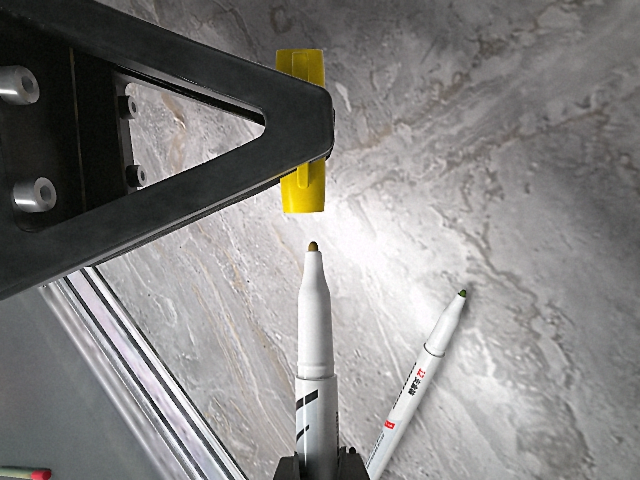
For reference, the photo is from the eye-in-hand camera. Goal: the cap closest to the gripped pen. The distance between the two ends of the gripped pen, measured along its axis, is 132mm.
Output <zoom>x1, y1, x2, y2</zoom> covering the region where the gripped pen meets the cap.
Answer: <zoom>180, 170, 400, 390</zoom>
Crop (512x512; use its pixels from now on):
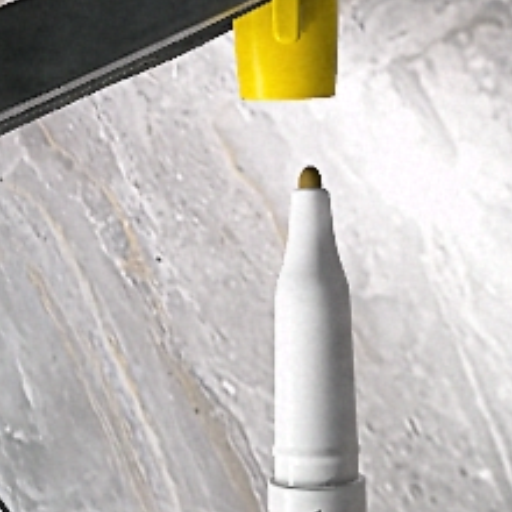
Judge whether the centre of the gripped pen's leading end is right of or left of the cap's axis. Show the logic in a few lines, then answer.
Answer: Leading end at (309, 165), cap at (288, 96)
Gap along the axis ≈ 6.9 mm
Pushed straight in, it lands at (308, 100)
Its miss has a component of 20.0 px right
Scale that way ≈ 9.1 px/mm
Offset = 20.0 / 9.1 = 2.2 mm
Final answer: Right
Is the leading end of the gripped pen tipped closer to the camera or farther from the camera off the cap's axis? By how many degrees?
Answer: Farther, 16°
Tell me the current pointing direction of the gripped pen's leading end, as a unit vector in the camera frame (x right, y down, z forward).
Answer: [-0.03, -0.99, 0.14]
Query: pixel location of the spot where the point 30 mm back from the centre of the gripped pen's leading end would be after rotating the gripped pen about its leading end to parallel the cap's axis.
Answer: (316, 430)
